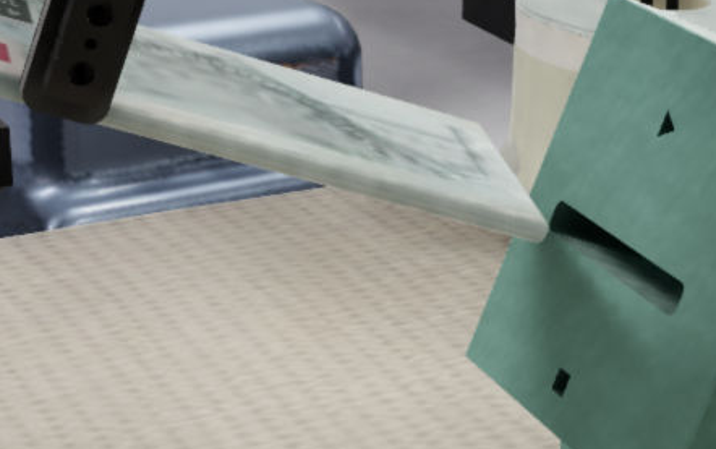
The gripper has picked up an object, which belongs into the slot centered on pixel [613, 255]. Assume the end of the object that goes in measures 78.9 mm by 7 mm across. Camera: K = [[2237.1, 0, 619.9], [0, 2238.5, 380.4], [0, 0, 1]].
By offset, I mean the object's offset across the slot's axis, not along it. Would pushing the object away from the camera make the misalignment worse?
Yes
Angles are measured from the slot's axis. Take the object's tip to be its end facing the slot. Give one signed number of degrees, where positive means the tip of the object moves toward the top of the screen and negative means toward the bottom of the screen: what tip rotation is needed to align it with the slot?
-2
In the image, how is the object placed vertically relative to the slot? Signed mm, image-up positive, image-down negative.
+11.8 mm
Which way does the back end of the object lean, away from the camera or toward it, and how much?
Away from the camera, 7 degrees.
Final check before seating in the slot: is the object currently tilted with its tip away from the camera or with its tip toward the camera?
It is tilted with its tip 7° toward the camera.
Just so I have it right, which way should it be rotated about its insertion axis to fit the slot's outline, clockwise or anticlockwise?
Anticlockwise
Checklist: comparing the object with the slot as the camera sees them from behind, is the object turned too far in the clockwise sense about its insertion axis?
Yes
